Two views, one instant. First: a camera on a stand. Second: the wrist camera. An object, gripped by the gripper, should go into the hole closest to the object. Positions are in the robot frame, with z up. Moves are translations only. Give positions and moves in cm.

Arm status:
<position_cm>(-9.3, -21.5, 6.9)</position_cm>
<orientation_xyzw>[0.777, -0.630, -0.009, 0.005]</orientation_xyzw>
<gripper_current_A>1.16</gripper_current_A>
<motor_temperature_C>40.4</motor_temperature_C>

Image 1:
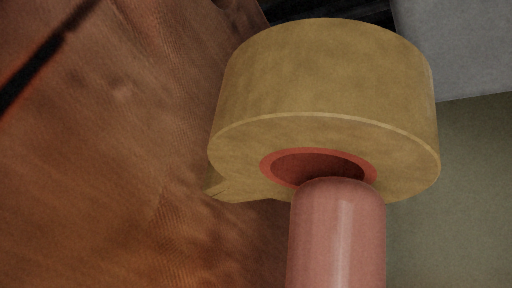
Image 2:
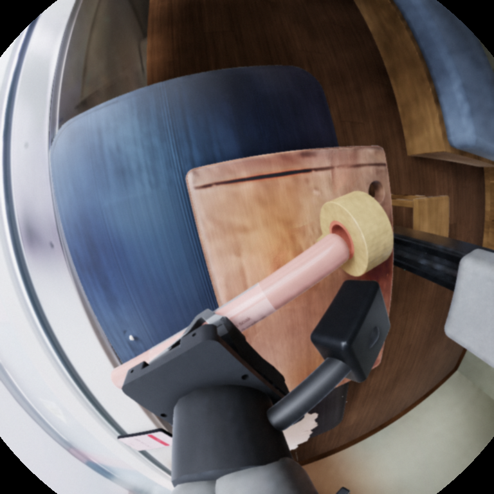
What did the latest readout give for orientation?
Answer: [0.777, -0.630, -0.009, 0.005]
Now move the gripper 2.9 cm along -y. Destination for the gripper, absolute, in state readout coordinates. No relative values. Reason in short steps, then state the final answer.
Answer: Now at (-9.3, -21.5, 6.9)
Move by (0.0, -2.9, 0.0)
x: -9.3 + 0.0 = -9.3
y: -21.5 - 2.9 = -24.4
z: 6.9 + 0.0 = 6.9
Answer: (-9.3, -24.4, 6.9)
